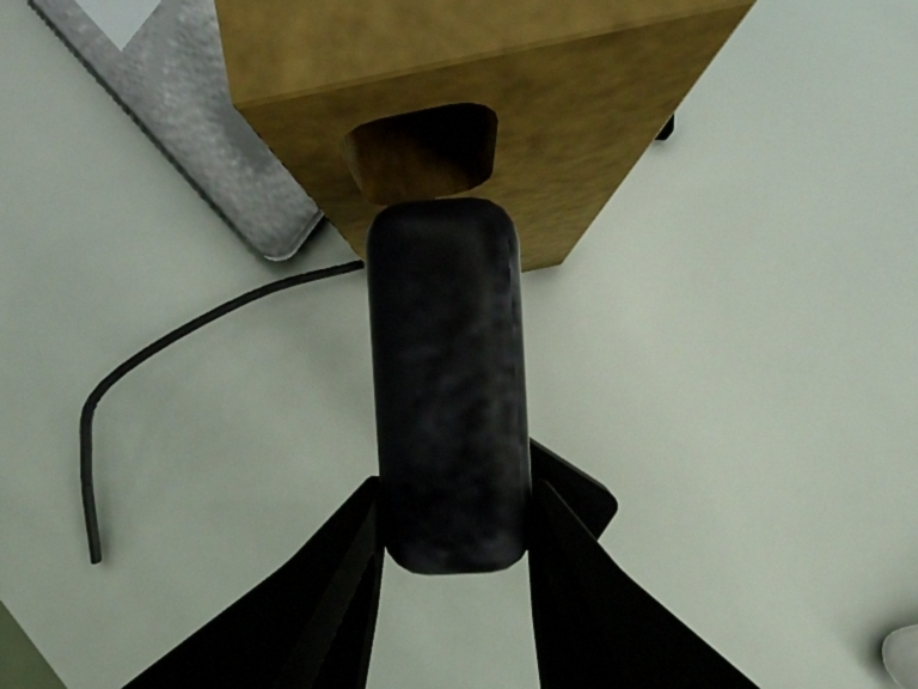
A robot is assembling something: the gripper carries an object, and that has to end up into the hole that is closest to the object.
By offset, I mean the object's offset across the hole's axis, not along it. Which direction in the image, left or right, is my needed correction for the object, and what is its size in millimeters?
Left, 1.6 mm

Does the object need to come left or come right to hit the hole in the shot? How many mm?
Left, 1.6 mm

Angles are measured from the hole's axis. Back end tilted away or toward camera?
away

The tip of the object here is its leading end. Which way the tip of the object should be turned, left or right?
It should be turned to the left.

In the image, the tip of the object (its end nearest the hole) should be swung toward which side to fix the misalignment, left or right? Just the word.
left

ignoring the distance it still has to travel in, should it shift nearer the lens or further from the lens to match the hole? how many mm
nearer the lens, 1.8 mm

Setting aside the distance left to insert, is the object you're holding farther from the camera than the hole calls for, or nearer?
Farther

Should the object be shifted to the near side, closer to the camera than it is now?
Yes
